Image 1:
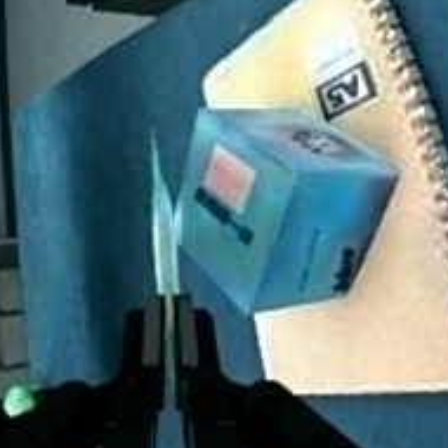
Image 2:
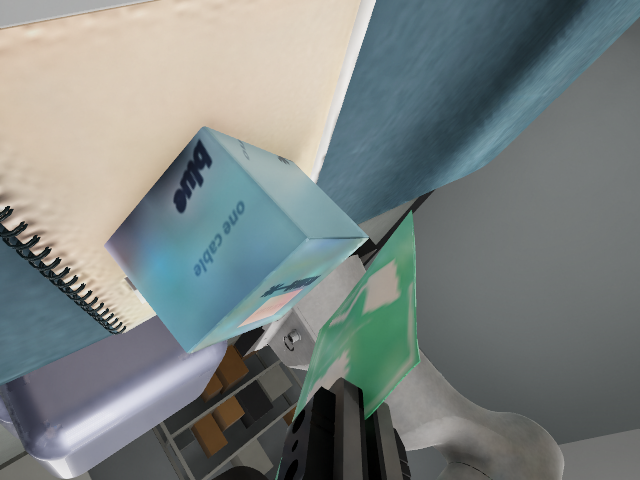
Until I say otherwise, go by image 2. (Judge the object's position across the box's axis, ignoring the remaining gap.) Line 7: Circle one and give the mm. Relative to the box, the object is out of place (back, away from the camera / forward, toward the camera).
Forward, toward the camera, 16.4 mm
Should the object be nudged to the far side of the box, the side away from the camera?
Yes
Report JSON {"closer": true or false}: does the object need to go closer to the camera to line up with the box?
{"closer": false}
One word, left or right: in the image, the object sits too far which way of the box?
right
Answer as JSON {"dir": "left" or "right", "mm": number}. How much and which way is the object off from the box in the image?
{"dir": "right", "mm": 4.7}
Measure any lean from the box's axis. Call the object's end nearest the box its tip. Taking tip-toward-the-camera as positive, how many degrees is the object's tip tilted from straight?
16 degrees
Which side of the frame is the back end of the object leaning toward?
Right
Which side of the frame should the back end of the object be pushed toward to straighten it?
Left
